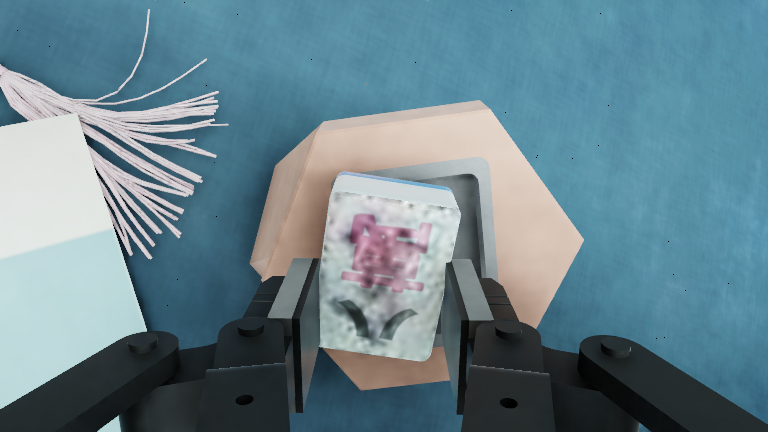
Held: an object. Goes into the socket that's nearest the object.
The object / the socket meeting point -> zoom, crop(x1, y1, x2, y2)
crop(180, 32, 580, 432)
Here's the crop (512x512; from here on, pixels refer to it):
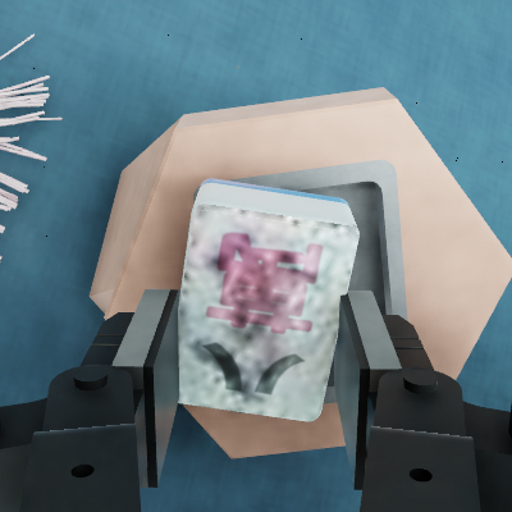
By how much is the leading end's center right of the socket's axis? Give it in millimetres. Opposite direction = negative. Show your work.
Leading end at [260, 280], socket at [307, 293]
Gap along the axis ≈ 4.5 mm
Pushed straight in, it lands at [260, 273]
Its miss has a component of 45.9 px left
Scale that way ≈ 4.37 px/mm
Offset = 45.9 / 4.37 = 10.5 mm
Answer: -10.5
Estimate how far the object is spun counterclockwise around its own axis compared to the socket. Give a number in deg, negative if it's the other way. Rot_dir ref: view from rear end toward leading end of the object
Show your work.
Across its leading end, its midline runs from [188, 269] to [332, 291]
Matched to the socket, that would run from [188, 289] to [333, 271]
So it's rolled about 17° clockwise
Answer: -17
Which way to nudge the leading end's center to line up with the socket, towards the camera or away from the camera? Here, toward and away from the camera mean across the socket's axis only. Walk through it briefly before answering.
Leading end at [260, 280], socket at [307, 293]
Gap along the axis ≈ 4.5 mm
Pushed straight in, it lands at [260, 273]
Its miss has a component of 22.5 px towards the camera
Scale that way ≈ 4.08 px/mm
Offset = 22.5 / 4.08 = 5.5 mm
Answer: away
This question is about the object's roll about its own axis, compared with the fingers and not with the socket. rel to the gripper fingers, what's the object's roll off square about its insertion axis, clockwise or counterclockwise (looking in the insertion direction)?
clockwise
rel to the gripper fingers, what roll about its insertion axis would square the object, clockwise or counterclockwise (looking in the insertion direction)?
counterclockwise
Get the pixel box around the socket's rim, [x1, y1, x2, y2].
[209, 179, 399, 397]
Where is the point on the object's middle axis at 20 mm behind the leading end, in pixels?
[260, 315]
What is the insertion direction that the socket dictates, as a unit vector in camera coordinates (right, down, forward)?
[0.01, -0.30, 0.95]
